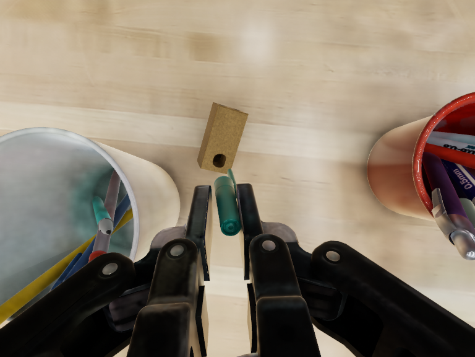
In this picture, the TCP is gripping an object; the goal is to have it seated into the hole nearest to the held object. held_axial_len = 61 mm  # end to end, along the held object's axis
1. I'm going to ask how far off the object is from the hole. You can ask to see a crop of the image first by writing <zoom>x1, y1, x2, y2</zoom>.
<zoom>180, 110, 280, 210</zoom>
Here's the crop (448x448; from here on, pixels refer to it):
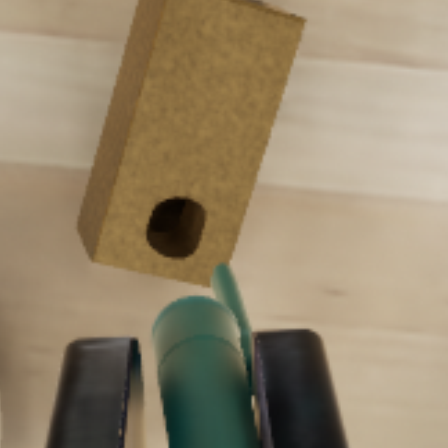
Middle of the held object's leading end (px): [221, 273]
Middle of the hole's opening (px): [175, 227]
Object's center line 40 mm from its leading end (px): [251, 417]
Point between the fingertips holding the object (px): [200, 405]
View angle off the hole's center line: 20.4°
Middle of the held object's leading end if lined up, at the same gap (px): [225, 299]
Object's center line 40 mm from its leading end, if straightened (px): [315, 401]
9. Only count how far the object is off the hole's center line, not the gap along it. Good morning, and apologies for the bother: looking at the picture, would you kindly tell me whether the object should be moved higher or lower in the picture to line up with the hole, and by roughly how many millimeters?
Lower, by 3.7 mm
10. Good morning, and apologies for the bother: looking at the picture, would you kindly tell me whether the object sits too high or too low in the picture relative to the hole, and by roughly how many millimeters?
Too high, by 3.7 mm
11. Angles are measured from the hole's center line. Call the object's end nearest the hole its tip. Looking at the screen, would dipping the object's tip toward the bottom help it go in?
Yes
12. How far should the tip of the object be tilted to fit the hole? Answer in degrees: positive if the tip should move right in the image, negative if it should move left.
-9.1°
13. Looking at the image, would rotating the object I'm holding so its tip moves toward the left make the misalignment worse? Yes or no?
No
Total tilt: 9.3°
